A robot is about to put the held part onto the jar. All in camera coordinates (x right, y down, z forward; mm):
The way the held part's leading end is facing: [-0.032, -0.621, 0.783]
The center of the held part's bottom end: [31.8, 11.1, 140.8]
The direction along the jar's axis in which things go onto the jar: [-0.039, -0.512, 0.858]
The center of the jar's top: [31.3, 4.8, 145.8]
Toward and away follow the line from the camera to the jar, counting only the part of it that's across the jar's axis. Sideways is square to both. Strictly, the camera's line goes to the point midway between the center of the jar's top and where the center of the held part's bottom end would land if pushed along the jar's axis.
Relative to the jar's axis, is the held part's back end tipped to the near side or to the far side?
far side
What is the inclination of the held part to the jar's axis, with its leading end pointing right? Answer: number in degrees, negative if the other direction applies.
3
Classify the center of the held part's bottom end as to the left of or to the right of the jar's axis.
left
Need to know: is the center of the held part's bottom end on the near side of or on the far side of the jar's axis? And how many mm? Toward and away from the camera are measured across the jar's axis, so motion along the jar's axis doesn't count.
far side, 2.8 mm
